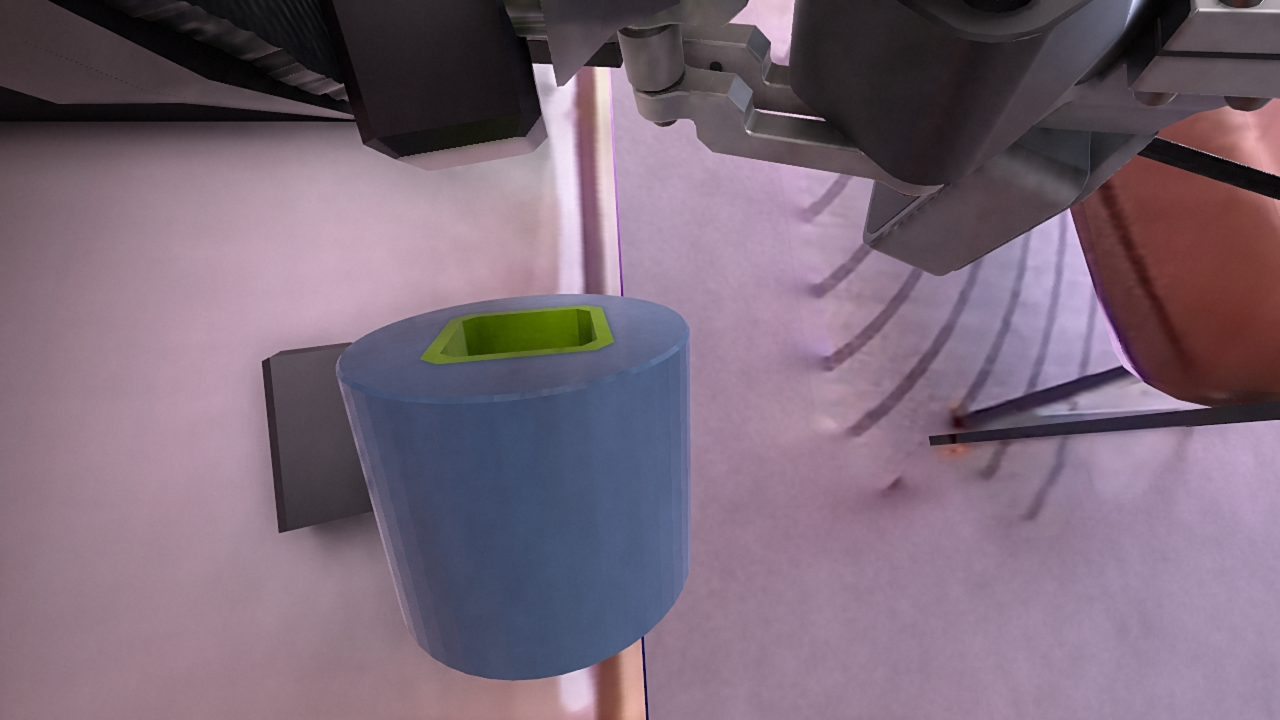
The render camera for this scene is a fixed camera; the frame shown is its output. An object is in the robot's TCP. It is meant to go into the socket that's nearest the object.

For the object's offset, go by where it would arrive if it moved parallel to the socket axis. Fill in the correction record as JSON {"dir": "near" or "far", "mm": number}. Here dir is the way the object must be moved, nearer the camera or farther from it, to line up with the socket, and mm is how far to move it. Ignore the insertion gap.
{"dir": "far", "mm": 3.7}

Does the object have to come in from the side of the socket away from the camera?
No

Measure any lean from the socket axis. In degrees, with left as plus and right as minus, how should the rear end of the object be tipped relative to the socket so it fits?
-6.7°

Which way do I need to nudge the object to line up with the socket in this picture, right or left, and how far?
Right, 4.0 mm

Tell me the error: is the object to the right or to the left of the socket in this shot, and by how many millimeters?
To the left, 4.0 millimeters

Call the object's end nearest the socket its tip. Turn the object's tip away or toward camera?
away
